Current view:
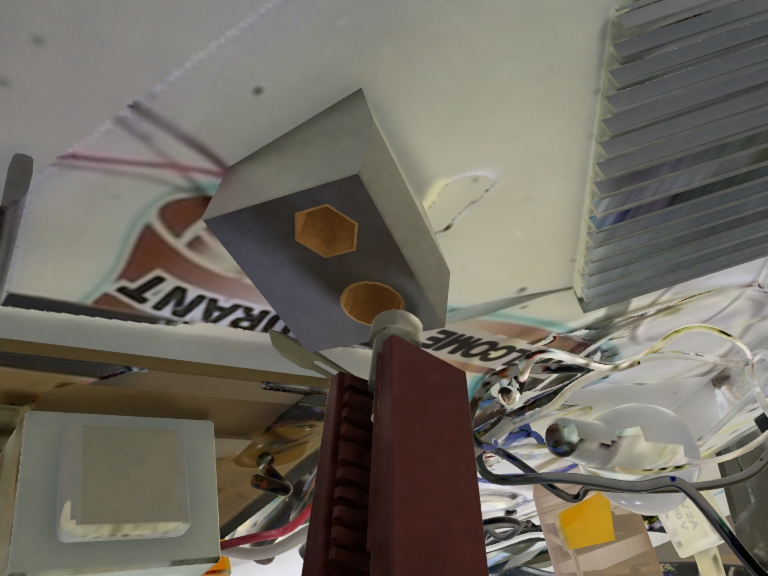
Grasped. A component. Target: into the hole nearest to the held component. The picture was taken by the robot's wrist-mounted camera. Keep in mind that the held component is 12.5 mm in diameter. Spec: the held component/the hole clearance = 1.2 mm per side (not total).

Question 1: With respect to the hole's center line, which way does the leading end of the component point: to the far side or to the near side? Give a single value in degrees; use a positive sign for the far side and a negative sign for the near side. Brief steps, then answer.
If it were straight, the component would be seen about 49° from end-on
It's seen about 49° from end-on
Its tail end leans 49 - 49 = 0°
Answer: 0
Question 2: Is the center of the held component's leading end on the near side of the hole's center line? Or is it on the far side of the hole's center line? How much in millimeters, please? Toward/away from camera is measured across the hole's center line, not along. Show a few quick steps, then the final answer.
Leading end at [397, 323], hole at [372, 304]
Gap along the axis ≈ 2.9 mm
Pushed straight in, it lands at [398, 315]
Its miss has a component of 5.6 px to the far side
Scale that way ≈ 2.65 px/mm
Offset = 5.6 / 2.65 = 2.1 mm
Answer: 2.1 mm to the far side
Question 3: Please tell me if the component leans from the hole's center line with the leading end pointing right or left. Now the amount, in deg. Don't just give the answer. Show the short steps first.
Leading end at [397, 323]
10 mm back along its center line: [393, 355]
If it were straight, that would be at [392, 355]
The difference has a component of 1.5 px right
At about 4.22 px/mm, that's 1.5 / 4.22 = 0.4 mm
Its tail end leans asin(0.4 / 10) = 2° that way, so its leading end points left
Answer: 2° left
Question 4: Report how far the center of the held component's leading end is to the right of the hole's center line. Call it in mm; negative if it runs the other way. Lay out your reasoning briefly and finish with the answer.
Leading end at [397, 323], hole at [372, 304]
Gap along the axis ≈ 2.9 mm
Pushed straight in, it lands at [398, 315]
Its miss has a component of 27.7 px right
Scale that way ≈ 4.0 px/mm
Offset = 27.7 / 4.0 = 6.9 mm
Answer: 6.9
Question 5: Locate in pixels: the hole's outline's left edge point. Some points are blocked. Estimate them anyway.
[342, 299]
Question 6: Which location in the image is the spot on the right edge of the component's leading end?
[422, 327]
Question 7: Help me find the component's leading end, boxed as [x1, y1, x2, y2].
[372, 306, 422, 340]
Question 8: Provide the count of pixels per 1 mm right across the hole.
4.0
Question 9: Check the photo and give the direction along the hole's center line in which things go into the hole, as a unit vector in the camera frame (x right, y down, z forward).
[0.14, -0.71, 0.69]
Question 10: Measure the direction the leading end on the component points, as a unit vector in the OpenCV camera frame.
[0.10, -0.71, 0.70]
